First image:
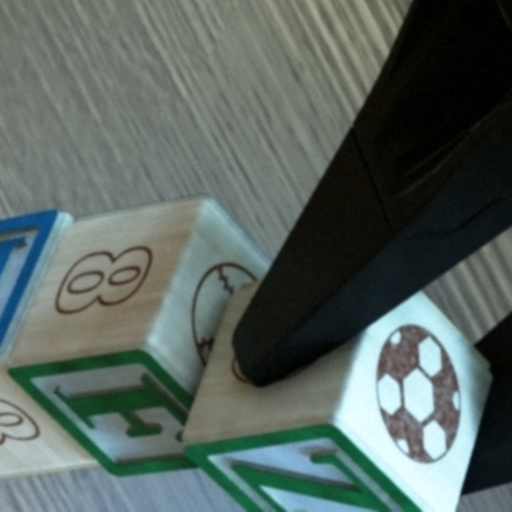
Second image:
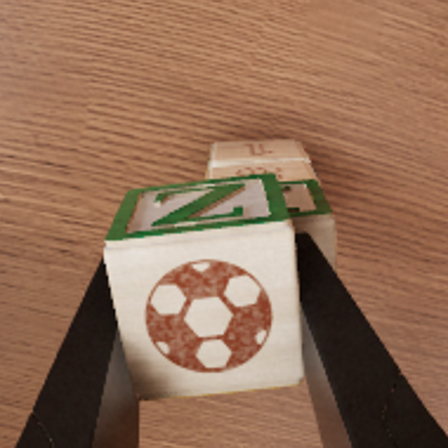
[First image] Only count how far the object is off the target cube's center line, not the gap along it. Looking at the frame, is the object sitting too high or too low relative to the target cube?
Too low
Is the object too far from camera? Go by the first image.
Yes
